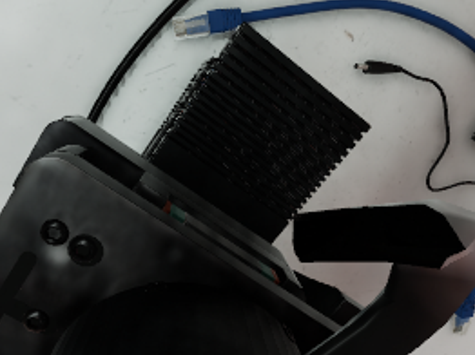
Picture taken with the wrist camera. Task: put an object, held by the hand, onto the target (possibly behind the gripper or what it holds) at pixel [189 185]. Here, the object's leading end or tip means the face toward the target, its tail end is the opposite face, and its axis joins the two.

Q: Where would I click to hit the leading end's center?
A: [202, 197]
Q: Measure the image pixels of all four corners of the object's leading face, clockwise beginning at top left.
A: [234, 31], [344, 121], [178, 325], [75, 265]
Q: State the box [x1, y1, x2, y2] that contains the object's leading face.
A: [75, 31, 344, 325]
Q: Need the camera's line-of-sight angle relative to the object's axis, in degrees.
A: 17.1°
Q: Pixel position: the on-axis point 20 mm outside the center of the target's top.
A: [195, 193]
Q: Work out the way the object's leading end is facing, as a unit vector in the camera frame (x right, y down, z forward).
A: [-0.02, -0.31, 0.95]
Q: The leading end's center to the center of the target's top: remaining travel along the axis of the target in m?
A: Hard to tell from this far: probably 0.030 to 0.053 m. A closer look would help.
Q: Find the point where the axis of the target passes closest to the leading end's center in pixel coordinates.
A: [204, 204]
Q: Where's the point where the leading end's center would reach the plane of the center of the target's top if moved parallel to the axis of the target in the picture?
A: [188, 179]
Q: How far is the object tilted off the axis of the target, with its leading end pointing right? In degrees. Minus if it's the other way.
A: 9.6
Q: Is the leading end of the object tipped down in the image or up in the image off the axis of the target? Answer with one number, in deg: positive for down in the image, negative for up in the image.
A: -1.6
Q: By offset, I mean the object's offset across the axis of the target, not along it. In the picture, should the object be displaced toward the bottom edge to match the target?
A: Yes
